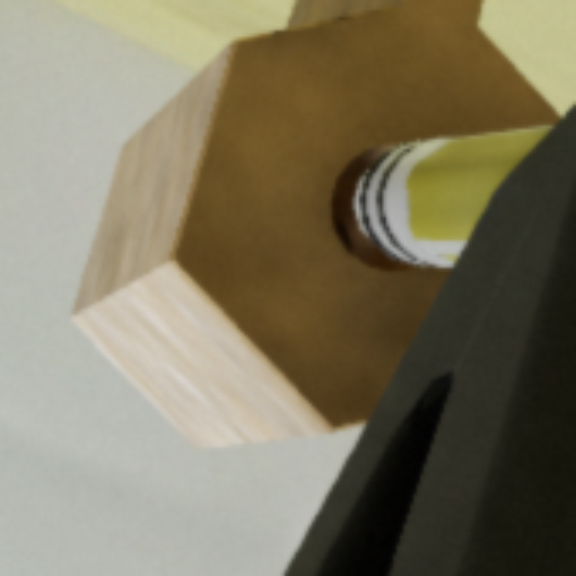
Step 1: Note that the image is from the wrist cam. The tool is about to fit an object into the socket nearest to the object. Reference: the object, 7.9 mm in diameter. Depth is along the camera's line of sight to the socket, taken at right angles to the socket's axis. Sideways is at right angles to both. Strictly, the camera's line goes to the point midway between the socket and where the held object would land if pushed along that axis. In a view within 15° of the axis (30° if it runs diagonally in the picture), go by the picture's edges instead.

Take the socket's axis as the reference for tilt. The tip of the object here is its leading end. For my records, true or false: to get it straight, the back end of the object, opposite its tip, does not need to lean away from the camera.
False

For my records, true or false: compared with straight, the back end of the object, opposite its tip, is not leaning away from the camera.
True

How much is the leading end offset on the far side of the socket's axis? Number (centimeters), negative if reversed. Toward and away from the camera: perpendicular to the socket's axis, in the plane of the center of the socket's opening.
0.00

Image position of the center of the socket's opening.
(393, 208)

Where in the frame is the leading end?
(401, 203)

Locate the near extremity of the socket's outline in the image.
(336, 234)

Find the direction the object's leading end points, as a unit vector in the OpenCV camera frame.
[-0.25, 0.05, 0.97]

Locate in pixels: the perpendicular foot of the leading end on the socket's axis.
(400, 204)

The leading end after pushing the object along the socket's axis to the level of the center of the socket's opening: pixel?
(393, 207)

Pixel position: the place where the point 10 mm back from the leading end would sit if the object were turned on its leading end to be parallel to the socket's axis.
(441, 185)
